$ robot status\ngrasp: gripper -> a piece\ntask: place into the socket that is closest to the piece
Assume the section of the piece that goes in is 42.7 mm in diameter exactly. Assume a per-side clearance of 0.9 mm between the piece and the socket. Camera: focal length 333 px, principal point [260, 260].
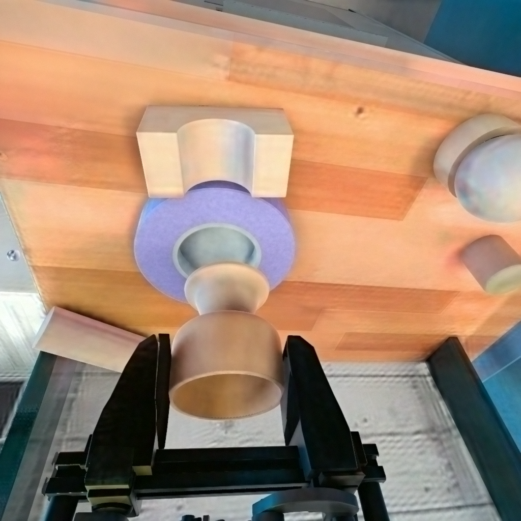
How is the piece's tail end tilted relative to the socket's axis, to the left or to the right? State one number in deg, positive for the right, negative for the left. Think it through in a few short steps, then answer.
Leading end at [227, 289]
50 mm back along its center line: [227, 385]
If it were straight, that would be at [230, 383]
The difference has a component of 3.4 px to the left
At about 2.5 px/mm, that's 3.4 / 2.5 = 1.4 mm
Its tail end leans asin(1.4 / 50) = 2° that way, so its leading end points to the right
Final answer: -2

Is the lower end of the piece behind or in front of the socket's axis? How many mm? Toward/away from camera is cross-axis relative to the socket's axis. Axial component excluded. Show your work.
Leading end at [227, 289], socket at [217, 257]
Gap along the axis ≈ 25.8 mm
Pushed straight in, it lands at [226, 255]
Its miss has a component of 2.3 px toward the viewer
Scale that way ≈ 1.29 px/mm
Offset = 2.3 / 1.29 = 1.8 mm
Final answer: 1.8 mm in front

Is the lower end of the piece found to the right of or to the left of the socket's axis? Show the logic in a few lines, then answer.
Leading end at [227, 289], socket at [217, 257]
Gap along the axis ≈ 25.8 mm
Pushed straight in, it lands at [226, 255]
Its miss has a component of 8.6 px to the right
Scale that way ≈ 1.78 px/mm
Offset = 8.6 / 1.78 = 4.8 mm
Final answer: Right
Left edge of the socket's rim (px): [177, 258]
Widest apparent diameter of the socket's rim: 79 px
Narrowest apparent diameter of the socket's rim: 57 px
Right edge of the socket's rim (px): [256, 256]
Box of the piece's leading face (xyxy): [184, 260, 269, 314]
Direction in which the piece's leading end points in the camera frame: [-0.07, -0.71, 0.70]
